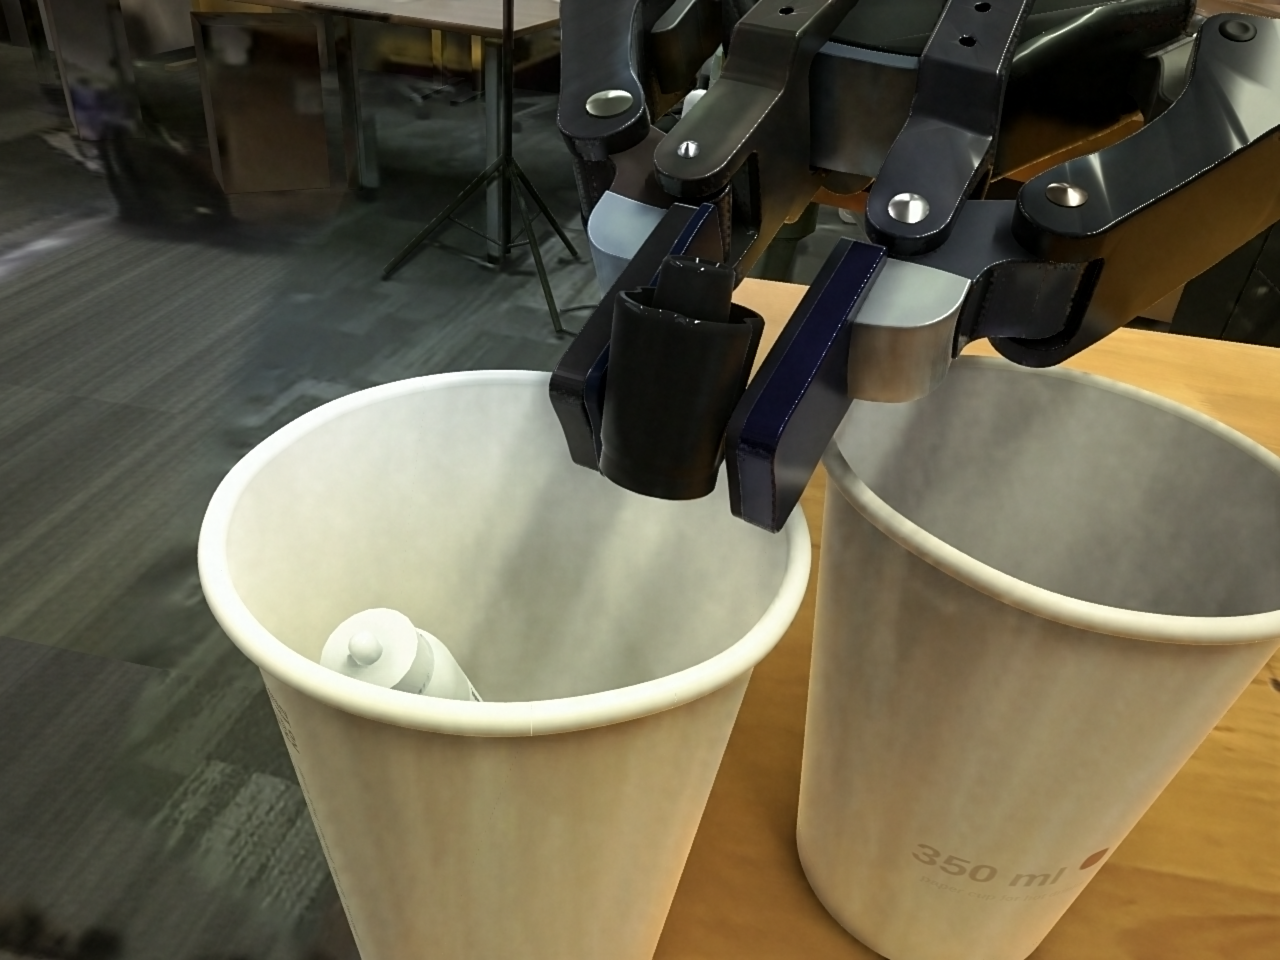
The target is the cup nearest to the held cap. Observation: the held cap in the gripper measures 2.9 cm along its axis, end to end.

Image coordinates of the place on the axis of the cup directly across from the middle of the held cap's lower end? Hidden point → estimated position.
[520, 420]

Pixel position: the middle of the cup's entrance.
[519, 498]

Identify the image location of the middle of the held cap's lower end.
[656, 477]

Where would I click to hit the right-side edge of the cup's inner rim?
[794, 513]

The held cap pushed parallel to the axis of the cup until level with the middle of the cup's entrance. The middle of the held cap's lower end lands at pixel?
[648, 557]

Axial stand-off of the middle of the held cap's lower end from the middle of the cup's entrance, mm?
13 mm

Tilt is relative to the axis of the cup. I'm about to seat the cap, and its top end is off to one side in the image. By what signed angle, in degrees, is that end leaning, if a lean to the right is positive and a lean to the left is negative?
5.9°

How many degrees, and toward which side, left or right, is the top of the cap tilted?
5.9 degrees, right

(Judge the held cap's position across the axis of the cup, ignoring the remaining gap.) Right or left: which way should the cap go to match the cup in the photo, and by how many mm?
Left, 19 mm

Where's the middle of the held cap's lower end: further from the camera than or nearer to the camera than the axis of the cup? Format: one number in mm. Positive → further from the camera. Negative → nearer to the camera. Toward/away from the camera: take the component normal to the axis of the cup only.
-13

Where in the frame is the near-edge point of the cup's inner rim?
[486, 701]

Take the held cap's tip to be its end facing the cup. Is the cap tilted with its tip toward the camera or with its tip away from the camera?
It's tilted 10.3° with its tip toward the camera.

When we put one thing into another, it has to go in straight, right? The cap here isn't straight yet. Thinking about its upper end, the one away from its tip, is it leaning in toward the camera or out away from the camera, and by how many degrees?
Out away from the camera, 10.3 degrees.

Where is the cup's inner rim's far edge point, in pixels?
[539, 375]
